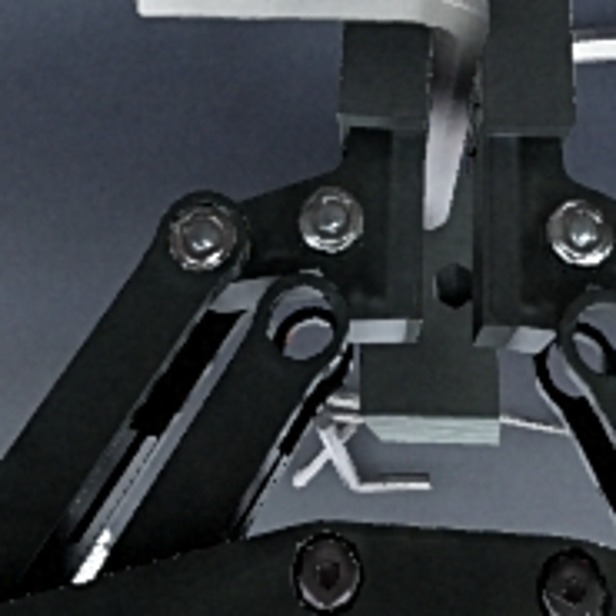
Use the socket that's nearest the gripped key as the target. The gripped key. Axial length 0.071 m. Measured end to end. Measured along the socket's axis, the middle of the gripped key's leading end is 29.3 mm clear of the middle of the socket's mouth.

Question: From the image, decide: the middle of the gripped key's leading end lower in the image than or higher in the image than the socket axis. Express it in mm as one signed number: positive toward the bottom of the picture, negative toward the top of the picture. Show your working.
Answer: Leading end at (429, 210), socket at (454, 285)
Gap along the axis ≈ 29.3 mm
Pushed straight in, it lands at (437, 259)
Its miss has a component of 25.9 px toward the top of the picture
Scale that way ≈ 6.51 px/mm
Offset = 25.9 / 6.51 = 4.0 mm
So: -4.0
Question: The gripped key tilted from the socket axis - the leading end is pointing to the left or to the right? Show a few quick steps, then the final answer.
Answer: Leading end at (429, 210)
50 mm back along its center line: (450, 77)
If it were straight, that would be at (405, 73)
The difference has a component of 44.9 px to the right
At about 10.32 px/mm, that's 44.9 / 10.32 = 4.4 mm
Its back end leans asin(4.4 / 50) = 5° that way, so its leading end points to the left
So: Left
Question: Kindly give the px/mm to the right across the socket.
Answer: 6.4
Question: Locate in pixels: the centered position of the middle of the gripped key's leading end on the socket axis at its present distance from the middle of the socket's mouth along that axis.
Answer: (448, 240)
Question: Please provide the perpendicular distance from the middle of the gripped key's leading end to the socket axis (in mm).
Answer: 4.7
